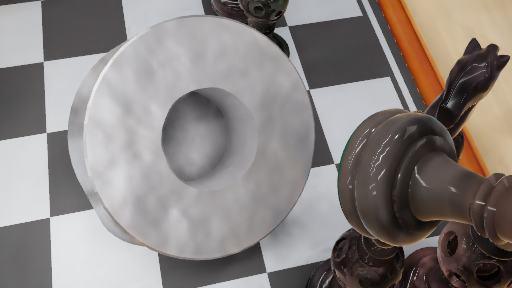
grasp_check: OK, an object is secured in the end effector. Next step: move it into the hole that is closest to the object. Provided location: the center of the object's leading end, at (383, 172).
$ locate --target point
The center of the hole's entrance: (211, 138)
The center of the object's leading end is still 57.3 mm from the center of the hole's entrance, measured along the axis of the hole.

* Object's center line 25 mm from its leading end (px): (487, 200)
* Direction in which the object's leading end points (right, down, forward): [-0.55, -0.16, 0.82]
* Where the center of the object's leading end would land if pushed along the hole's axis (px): (266, 154)
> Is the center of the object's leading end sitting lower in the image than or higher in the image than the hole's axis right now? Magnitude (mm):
Lower, 2.6 mm
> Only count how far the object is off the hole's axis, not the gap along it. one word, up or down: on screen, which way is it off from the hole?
down
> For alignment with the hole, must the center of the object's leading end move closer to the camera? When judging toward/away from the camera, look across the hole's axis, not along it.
Yes
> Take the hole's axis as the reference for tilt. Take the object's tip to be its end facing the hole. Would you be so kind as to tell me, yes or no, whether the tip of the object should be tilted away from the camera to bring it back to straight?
Yes
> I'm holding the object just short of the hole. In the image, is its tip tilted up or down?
Up
